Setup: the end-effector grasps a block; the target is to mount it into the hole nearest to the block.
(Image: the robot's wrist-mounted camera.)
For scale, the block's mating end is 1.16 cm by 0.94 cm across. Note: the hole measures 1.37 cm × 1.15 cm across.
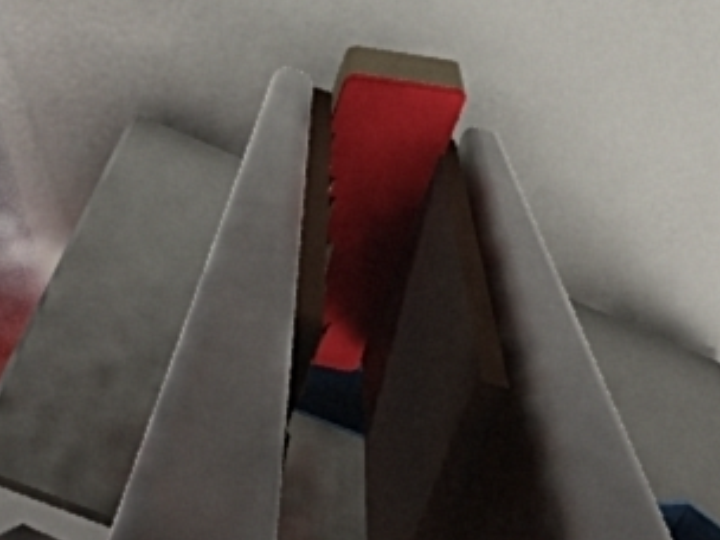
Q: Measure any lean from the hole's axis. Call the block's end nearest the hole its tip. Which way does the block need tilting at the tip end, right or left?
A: Left

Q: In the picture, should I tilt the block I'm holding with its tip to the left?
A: Yes

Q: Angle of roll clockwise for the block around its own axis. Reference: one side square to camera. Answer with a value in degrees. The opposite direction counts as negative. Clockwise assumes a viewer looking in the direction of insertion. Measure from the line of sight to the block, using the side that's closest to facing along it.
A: -8

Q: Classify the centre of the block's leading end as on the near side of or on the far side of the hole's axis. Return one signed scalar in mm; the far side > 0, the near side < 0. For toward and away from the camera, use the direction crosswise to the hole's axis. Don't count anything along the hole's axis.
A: -2.7

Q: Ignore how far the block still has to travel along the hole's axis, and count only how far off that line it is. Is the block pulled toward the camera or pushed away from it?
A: pulled

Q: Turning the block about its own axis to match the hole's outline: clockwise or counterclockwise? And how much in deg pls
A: 1 deg clockwise

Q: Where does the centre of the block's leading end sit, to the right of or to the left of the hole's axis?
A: Left

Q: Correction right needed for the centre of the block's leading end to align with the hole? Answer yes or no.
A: Yes
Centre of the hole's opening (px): [328, 388]
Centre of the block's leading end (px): [304, 341]
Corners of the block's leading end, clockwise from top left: [258, 305], [353, 331], [353, 380], [252, 352]
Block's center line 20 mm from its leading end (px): [361, 182]
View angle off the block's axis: 58 deg
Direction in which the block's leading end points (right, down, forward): [-0.31, 0.89, 0.32]
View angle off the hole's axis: 57 deg
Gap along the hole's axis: 5.4 mm
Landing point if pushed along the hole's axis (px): [284, 380]
